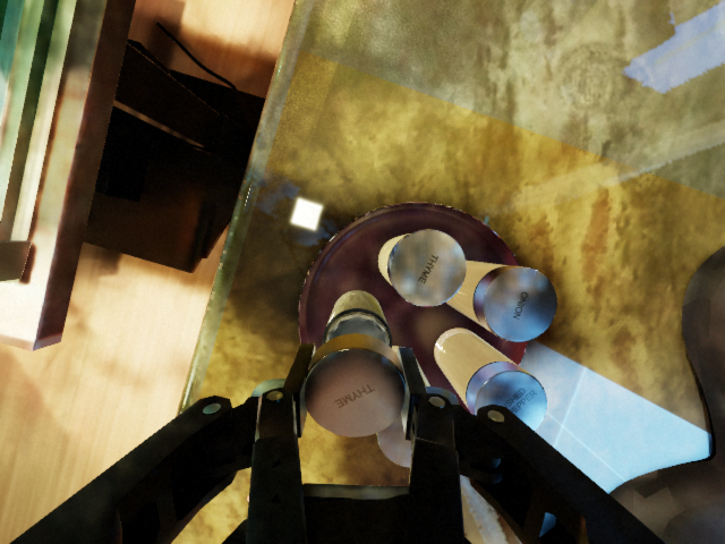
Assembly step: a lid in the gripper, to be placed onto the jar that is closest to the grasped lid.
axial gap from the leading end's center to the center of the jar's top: 36 mm
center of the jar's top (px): [357, 349]
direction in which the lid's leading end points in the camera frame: [0.01, -0.24, 0.97]
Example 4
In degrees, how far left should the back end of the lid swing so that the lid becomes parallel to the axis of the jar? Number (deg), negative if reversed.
-1.3
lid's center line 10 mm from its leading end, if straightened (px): [355, 387]
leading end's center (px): [355, 376]
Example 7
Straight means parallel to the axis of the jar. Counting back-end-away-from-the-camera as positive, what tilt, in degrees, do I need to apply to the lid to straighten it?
-9.3 degrees
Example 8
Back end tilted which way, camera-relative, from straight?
Away from the camera.
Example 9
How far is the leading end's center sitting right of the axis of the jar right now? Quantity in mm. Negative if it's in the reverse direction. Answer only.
-1
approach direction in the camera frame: [-0.02, -0.08, 1.00]
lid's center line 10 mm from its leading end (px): [354, 390]
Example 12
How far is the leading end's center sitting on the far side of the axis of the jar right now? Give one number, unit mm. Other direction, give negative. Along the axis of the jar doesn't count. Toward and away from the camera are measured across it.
0
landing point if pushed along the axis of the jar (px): [355, 349]
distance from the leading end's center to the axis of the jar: 1 mm
